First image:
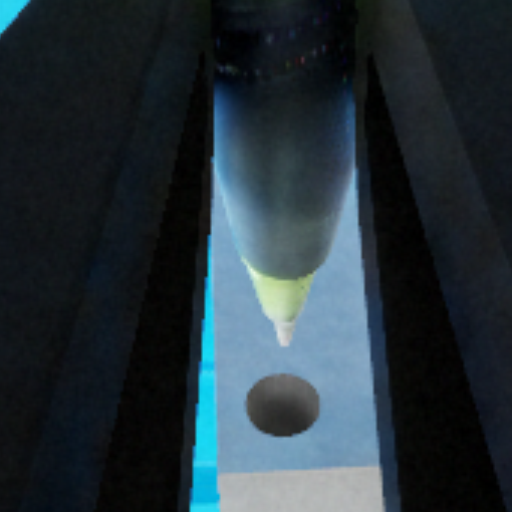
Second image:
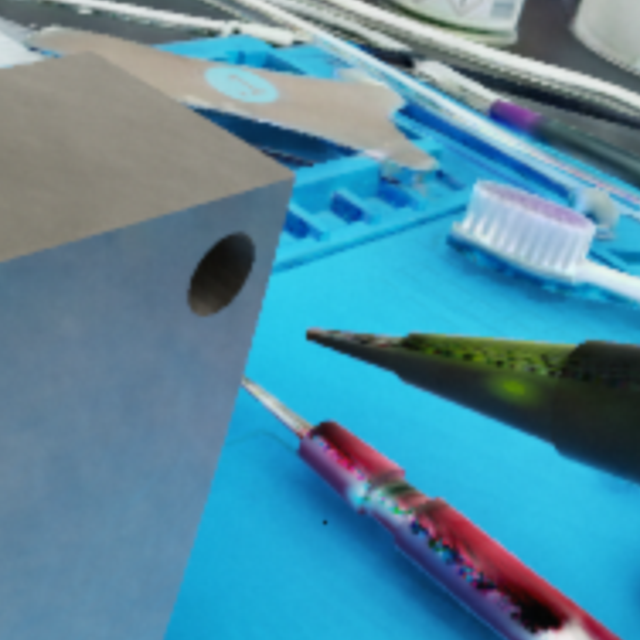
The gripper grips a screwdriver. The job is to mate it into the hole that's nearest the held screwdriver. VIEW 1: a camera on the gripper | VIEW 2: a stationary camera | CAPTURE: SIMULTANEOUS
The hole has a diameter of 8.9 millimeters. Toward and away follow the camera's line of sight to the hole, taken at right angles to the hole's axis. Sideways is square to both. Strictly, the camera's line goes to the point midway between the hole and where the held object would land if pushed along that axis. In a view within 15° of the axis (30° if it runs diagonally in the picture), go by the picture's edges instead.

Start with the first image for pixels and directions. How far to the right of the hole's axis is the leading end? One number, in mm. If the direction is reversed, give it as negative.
+0.3

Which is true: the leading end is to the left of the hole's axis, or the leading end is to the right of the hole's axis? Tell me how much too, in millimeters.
right, 0.3 mm

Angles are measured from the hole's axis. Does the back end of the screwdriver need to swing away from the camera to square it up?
Yes

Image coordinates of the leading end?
(284, 341)

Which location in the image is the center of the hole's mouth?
(282, 404)

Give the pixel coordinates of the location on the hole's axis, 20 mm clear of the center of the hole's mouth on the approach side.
(281, 285)

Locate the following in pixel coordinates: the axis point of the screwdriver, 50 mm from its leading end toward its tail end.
(282, 108)

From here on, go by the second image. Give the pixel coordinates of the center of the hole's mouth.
(221, 274)

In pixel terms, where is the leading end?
(309, 333)

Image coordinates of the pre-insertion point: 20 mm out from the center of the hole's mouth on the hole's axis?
(379, 386)

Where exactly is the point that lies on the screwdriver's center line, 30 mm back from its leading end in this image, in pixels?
(601, 406)

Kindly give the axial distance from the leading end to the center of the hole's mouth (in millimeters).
11.5 mm

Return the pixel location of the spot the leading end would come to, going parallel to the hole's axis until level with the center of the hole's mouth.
(220, 271)

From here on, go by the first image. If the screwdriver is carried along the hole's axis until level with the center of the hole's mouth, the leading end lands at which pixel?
(285, 407)

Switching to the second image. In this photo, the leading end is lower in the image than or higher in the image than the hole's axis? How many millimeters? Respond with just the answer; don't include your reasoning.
higher, 0.2 mm

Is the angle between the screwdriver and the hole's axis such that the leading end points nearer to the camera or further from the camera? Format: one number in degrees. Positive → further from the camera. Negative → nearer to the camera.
+11

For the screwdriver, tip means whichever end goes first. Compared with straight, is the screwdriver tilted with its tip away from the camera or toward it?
It's tilted with its tip away from the camera.
